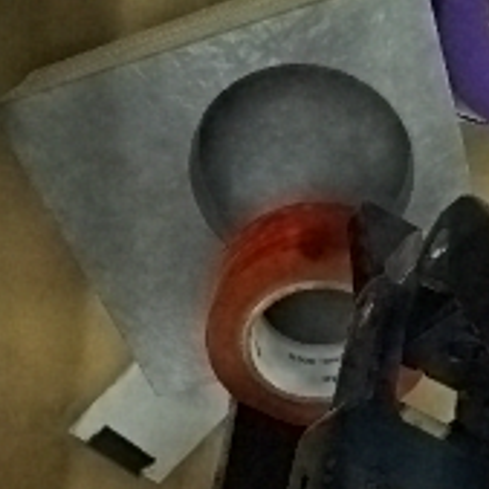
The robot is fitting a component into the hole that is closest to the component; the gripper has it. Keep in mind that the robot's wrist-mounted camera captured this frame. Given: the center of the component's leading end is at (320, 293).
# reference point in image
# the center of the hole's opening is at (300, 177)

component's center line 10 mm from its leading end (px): (319, 318)
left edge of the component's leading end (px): (213, 288)
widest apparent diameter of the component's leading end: 209 px
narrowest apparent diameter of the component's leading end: 173 px
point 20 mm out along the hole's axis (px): (296, 217)
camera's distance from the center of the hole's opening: 15.3 cm
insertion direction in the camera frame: [0.01, -0.47, 0.88]
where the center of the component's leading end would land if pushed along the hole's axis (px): (320, 282)
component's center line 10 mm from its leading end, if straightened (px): (319, 318)
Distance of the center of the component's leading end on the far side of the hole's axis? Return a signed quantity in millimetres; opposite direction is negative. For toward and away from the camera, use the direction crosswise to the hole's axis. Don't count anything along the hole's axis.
29.4
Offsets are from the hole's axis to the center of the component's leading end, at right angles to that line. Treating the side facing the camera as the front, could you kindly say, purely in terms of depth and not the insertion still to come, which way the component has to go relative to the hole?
Toward the front
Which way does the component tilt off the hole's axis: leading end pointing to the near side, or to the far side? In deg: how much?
0.9 degrees to the near side
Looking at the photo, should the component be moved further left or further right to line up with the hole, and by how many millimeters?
Further left, 6.4 mm
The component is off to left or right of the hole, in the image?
Right
